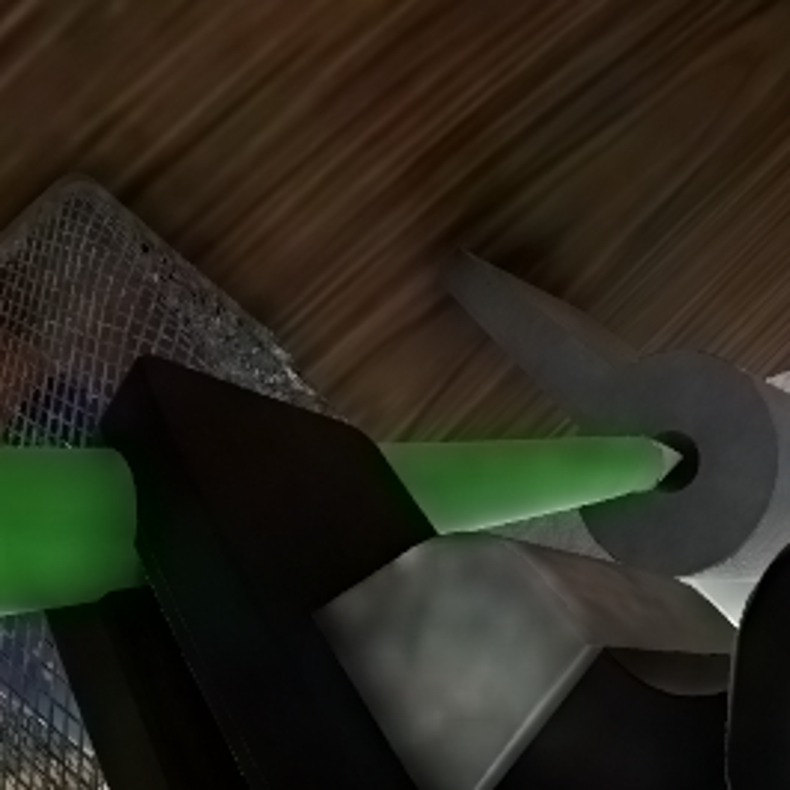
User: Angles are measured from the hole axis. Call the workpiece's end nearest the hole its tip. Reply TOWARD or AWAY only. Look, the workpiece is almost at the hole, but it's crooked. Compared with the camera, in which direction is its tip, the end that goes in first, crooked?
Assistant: AWAY

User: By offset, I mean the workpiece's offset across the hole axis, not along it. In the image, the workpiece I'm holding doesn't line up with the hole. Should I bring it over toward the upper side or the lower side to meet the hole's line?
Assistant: lower

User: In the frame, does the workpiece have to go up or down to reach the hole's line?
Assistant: It has to go down in the frame.

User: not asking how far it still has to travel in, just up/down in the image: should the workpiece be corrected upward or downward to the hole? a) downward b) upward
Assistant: a

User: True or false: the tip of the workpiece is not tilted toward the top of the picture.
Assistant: False

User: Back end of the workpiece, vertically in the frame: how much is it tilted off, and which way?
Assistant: 6°, down

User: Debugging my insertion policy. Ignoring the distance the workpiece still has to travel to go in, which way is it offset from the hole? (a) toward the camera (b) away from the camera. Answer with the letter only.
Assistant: a

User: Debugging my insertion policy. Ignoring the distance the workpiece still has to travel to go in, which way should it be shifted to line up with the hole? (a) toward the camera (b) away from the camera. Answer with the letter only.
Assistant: b
